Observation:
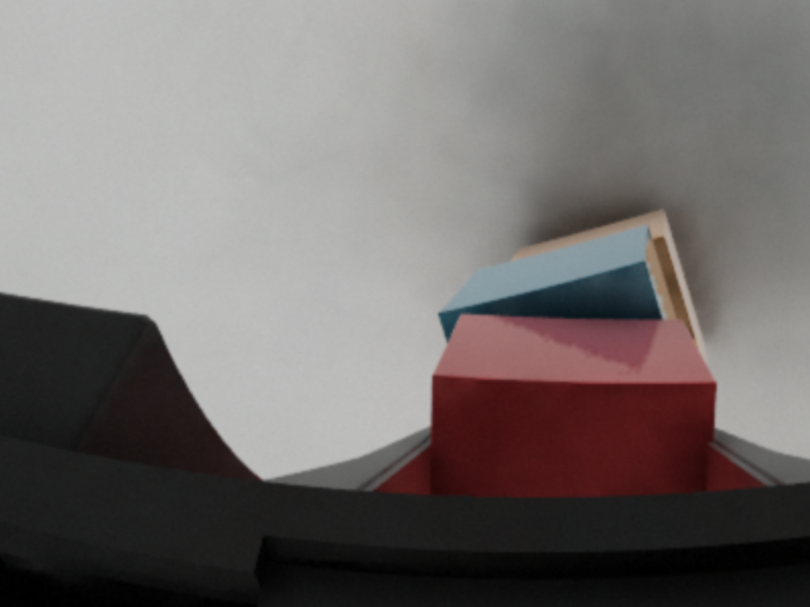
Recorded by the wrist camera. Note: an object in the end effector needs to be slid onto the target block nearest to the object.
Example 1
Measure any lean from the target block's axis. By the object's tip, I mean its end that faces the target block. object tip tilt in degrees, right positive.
-5

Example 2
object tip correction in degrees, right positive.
5

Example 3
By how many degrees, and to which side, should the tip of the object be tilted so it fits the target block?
5° to the right

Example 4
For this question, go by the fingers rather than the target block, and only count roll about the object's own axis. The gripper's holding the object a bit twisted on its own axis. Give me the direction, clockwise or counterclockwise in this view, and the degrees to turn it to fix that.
Counterclockwise, 2°

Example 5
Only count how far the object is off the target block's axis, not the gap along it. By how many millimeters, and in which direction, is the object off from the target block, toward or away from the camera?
5.2 mm away from the camera

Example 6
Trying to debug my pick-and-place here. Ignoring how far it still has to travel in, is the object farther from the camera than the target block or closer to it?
Farther

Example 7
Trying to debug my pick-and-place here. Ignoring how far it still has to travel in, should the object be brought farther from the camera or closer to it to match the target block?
Closer

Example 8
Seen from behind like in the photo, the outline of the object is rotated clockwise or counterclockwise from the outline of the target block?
clockwise

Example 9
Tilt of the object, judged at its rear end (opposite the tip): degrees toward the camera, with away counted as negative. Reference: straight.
3°

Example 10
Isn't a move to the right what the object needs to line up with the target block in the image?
No

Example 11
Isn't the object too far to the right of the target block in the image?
Yes

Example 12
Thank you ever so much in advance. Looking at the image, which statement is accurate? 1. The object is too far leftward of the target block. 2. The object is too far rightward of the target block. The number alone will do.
2
